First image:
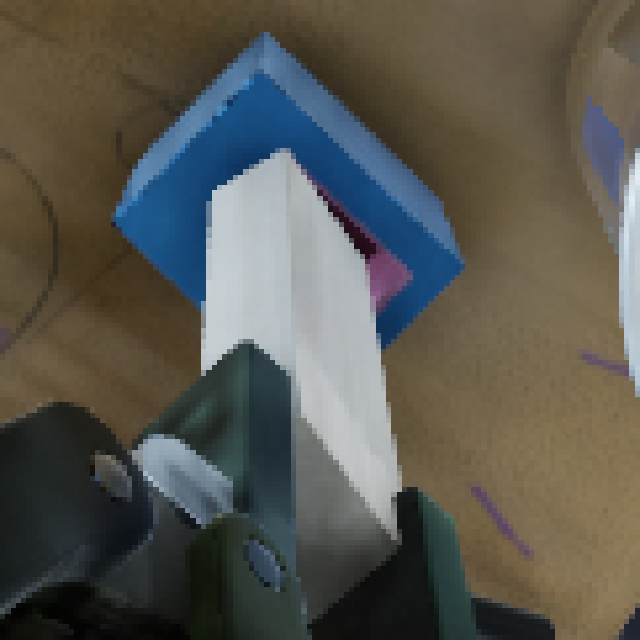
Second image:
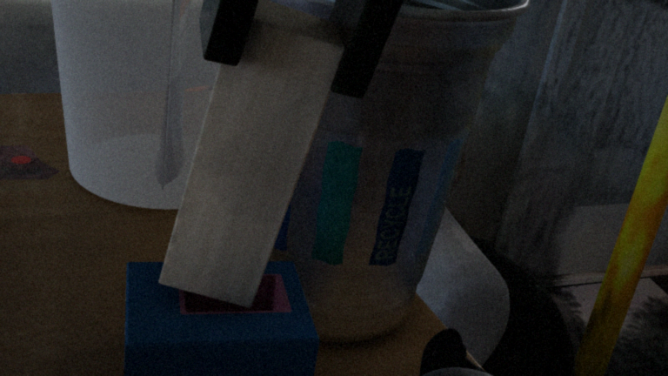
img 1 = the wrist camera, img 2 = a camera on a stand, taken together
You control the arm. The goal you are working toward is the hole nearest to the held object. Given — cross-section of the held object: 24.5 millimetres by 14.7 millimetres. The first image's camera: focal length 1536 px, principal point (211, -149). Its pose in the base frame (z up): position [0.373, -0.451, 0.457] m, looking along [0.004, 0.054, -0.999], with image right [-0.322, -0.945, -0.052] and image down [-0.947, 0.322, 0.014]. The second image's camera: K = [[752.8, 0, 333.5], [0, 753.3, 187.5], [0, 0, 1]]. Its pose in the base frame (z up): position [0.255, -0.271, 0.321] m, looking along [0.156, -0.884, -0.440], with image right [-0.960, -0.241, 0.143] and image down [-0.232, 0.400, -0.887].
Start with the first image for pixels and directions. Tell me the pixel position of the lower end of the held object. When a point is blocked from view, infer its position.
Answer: (288, 227)
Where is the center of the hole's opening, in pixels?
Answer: (314, 253)
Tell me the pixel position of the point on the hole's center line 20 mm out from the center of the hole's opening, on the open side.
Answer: (316, 289)
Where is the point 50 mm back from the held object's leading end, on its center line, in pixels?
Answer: (298, 400)
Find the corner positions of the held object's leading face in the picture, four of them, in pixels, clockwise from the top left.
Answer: (209, 192), (285, 146), (366, 263), (291, 307)
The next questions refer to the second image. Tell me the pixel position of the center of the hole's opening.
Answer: (233, 293)
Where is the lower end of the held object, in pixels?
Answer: (209, 279)
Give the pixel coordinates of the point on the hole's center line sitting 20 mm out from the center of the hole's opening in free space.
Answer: (240, 228)
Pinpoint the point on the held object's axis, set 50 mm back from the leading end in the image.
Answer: (261, 117)
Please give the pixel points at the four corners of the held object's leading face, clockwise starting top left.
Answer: (169, 250), (256, 274), (250, 309), (157, 284)
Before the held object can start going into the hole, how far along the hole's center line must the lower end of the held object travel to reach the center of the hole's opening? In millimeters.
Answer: 4.0 mm
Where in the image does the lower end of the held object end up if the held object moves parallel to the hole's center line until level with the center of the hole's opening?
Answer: (208, 291)
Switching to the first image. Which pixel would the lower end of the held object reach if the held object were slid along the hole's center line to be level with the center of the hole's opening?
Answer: (288, 221)
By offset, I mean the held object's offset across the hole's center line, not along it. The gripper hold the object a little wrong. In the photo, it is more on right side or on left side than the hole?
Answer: Left side
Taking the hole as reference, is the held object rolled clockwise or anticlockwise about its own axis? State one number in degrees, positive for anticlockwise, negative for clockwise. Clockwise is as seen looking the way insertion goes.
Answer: -13
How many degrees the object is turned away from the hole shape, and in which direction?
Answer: 13° clockwise
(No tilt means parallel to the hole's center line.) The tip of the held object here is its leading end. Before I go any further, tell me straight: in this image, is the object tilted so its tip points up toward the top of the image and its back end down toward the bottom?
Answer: Yes
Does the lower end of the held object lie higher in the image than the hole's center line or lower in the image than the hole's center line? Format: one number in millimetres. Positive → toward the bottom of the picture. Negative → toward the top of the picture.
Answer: -5.2
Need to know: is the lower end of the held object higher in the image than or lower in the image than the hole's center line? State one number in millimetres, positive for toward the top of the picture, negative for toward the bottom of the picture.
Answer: 5.2
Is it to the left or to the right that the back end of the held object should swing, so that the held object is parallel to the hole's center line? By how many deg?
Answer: left, 2 degrees
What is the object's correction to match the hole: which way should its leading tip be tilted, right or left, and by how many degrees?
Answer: Right, 2 degrees
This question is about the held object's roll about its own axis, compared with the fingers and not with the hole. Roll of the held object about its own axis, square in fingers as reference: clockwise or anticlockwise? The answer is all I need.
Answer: clockwise
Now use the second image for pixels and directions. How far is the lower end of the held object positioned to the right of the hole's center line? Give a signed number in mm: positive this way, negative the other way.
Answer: -6.8
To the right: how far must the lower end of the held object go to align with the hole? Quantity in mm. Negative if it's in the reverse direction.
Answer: 6.8
